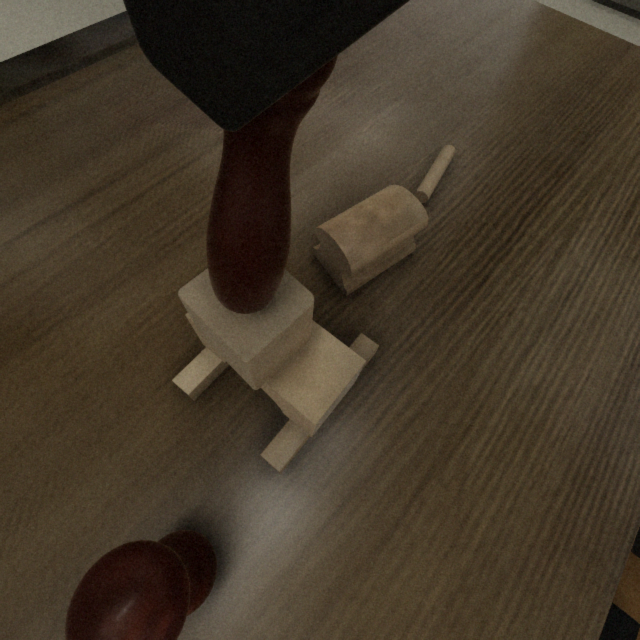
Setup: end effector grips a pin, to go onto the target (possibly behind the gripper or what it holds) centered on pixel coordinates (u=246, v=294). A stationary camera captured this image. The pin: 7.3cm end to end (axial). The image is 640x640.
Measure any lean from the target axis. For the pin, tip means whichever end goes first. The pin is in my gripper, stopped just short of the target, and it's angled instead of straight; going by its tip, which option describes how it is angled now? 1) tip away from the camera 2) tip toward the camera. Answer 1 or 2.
1

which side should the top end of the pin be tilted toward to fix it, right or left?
left

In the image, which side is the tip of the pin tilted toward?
Left

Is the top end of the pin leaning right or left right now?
Right
